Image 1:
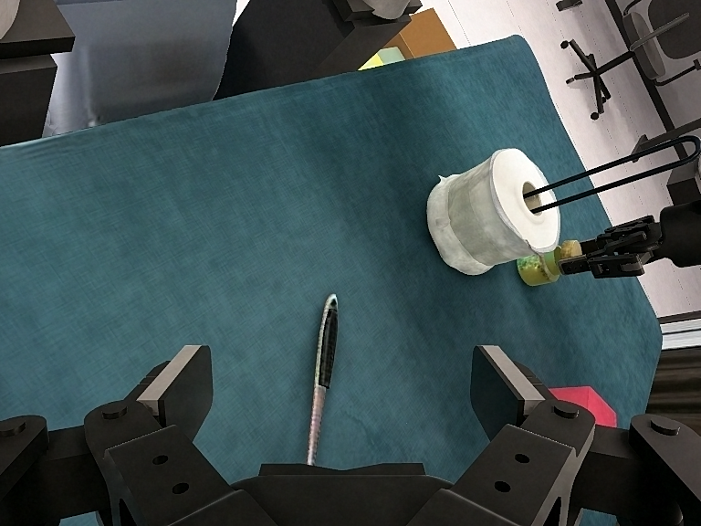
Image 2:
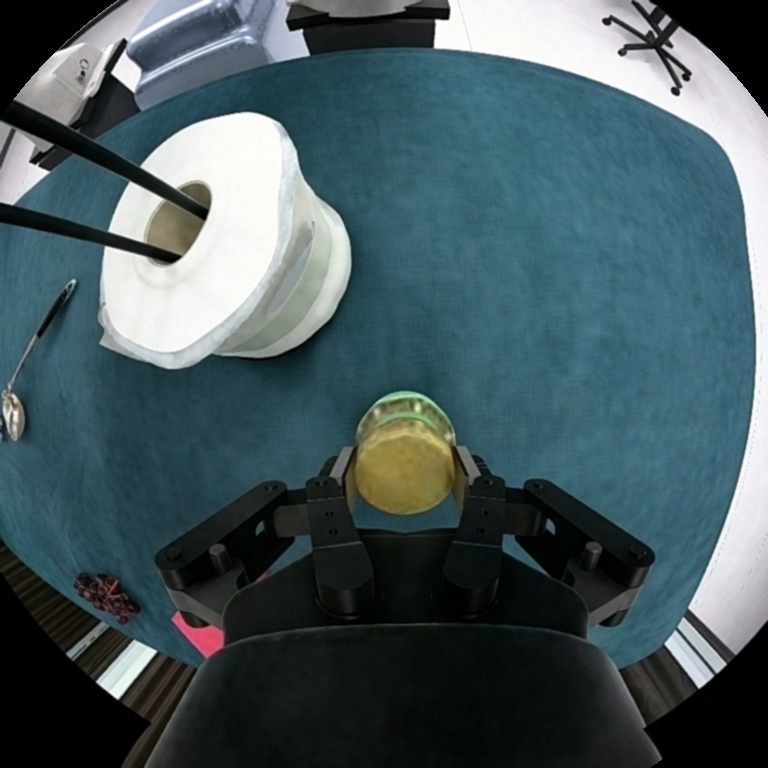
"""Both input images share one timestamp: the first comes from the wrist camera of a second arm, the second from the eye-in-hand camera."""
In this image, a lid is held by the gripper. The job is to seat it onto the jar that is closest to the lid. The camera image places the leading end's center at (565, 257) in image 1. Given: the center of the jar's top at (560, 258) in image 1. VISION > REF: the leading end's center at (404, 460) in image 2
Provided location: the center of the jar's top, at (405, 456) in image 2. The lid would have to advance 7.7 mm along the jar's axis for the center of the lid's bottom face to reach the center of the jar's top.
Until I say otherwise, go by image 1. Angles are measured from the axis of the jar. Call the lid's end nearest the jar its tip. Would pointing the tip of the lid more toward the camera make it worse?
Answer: Yes
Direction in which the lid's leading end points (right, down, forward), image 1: [-0.73, 0.03, 0.68]
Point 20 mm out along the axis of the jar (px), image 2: (405, 469)
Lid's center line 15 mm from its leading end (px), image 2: (404, 479)
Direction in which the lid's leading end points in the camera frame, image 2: [0.05, -0.36, 0.93]
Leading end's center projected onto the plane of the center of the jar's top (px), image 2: (404, 455)
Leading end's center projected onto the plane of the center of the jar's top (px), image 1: (560, 259)
